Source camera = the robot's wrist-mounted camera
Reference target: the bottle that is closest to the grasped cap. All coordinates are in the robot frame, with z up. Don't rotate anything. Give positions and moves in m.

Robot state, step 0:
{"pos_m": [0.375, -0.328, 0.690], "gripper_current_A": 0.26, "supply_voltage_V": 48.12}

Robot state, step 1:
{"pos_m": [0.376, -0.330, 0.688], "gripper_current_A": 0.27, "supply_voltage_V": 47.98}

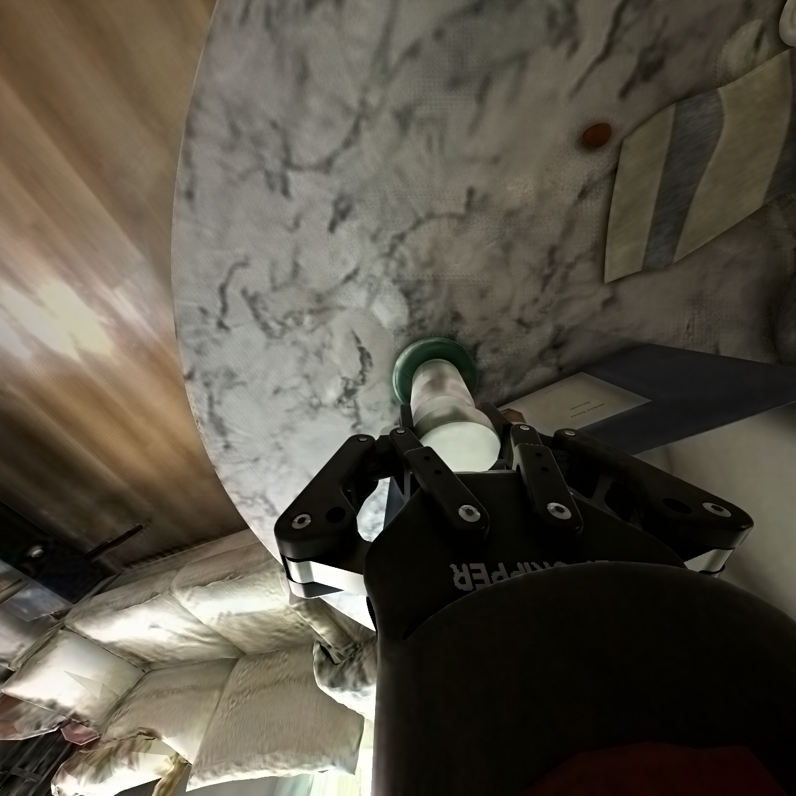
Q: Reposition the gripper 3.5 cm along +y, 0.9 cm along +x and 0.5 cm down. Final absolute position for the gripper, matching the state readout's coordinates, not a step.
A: [0.385, -0.295, 0.683]
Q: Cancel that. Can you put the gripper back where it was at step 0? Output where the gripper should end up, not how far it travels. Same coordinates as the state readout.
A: [0.375, -0.328, 0.690]
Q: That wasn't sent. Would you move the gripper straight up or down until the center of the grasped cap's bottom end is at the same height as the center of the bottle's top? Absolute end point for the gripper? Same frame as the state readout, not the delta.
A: [0.376, -0.330, 0.670]
